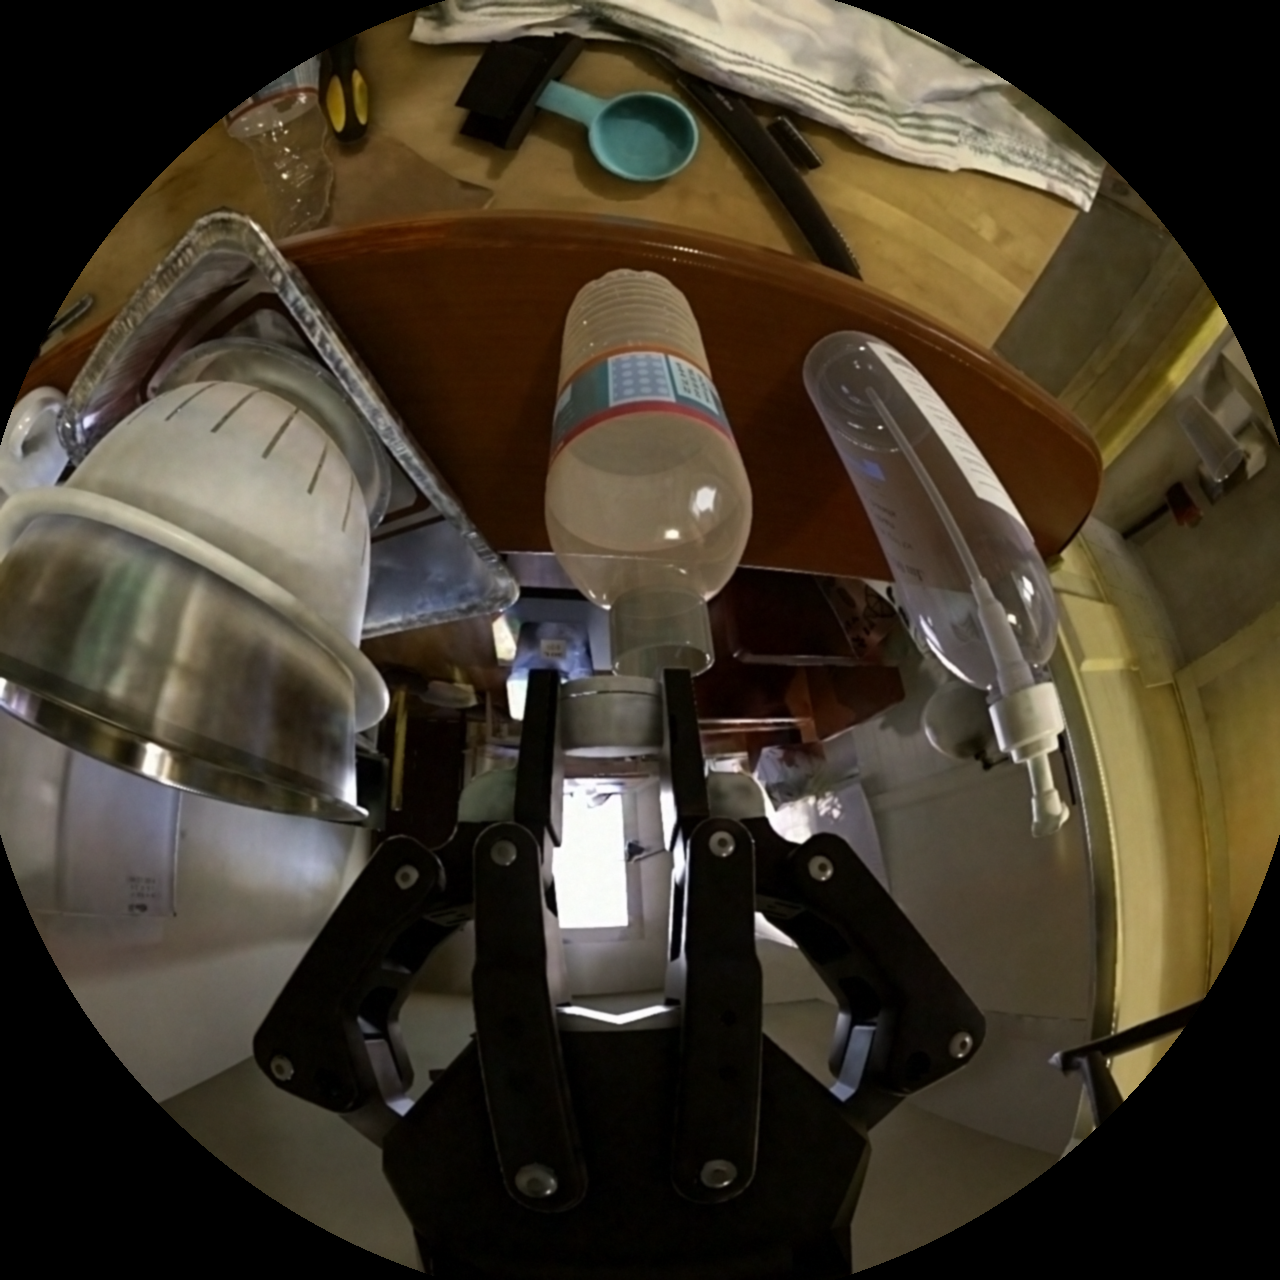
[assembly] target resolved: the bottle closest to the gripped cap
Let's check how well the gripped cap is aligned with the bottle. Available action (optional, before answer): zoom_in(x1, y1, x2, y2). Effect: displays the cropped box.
zoom_in(390, 490, 740, 840)
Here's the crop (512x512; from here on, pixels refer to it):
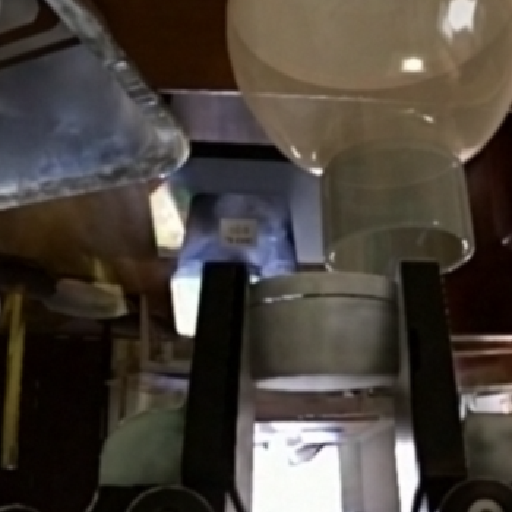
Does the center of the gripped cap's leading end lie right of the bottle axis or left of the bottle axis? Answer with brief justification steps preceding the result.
Leading end at (321,291), bottle at (399,256)
Gap along the axis ≈ 5.9 mm
Pushed straight on, it lands at (320,258)
Its miss has a component of 78.6 px left
Scale that way ≈ 5.88 px/mm
Offset = 78.6 / 5.88 = 13.4 mm
Answer: Left
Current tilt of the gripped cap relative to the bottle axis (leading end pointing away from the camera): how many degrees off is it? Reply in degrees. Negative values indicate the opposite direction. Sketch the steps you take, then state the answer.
If it were straight, the gripped cap would be seen about 70° from end-on
It's seen about 76° from end-on
Its back end leans 76 - 70 = 6° away from the camera, so its leading end points toward the camera
Answer: -6
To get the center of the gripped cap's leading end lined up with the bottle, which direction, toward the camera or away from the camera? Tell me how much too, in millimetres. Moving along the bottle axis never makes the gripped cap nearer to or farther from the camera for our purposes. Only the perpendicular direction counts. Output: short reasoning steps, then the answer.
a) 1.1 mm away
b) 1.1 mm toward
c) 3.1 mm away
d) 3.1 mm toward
Leading end at (321,291), bottle at (399,256)
Gap along the axis ≈ 5.9 mm
Pushed straight on, it lands at (320,258)
Its miss has a component of 2.6 px toward the camera
Scale that way ≈ 2.3 px/mm
Offset = 2.6 / 2.3 = 1.1 mm
Answer: a
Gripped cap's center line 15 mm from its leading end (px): (324,381)
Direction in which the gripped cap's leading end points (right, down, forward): [-0.04, -0.94, 0.34]
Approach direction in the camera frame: [-0.06, -0.90, 0.44]
